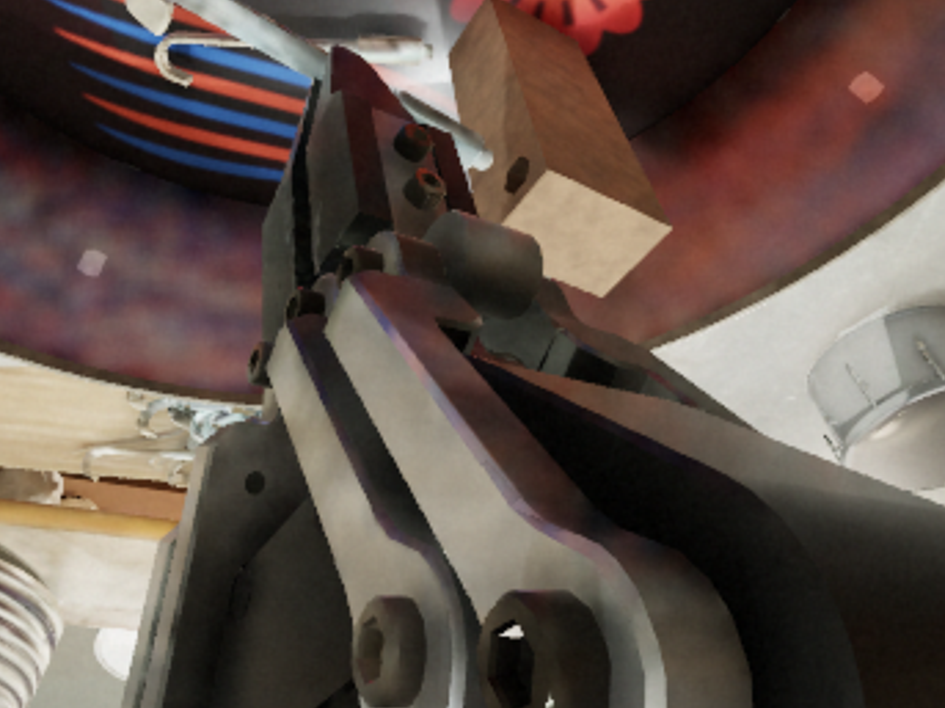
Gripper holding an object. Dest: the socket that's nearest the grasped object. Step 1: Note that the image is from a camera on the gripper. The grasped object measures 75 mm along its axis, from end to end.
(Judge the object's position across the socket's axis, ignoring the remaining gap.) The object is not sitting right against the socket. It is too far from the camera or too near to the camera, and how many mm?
Too near to the camera, by 6.2 mm.
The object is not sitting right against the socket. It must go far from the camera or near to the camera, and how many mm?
Far from the camera, by 6.2 mm.
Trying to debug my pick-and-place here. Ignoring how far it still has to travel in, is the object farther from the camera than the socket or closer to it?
Closer
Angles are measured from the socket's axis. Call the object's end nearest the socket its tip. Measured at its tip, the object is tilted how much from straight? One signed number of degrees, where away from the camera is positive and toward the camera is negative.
-8°
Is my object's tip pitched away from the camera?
No.
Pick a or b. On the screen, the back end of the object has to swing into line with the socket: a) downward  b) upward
a
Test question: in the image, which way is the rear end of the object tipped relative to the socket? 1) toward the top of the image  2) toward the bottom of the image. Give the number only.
1
